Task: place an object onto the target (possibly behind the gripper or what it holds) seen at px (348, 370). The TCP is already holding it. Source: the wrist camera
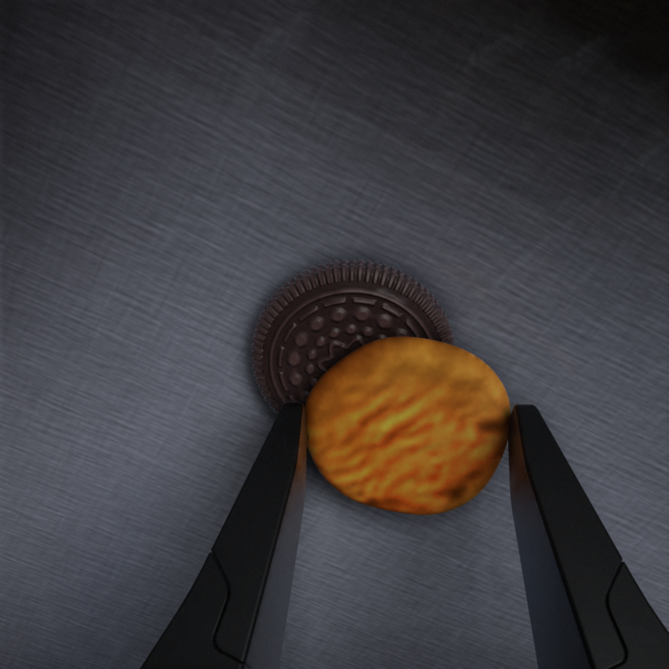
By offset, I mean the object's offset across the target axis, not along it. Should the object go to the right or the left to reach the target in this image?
The left
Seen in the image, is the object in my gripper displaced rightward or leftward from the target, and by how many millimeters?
Rightward, 12.3 mm
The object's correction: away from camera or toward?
Toward the camera.
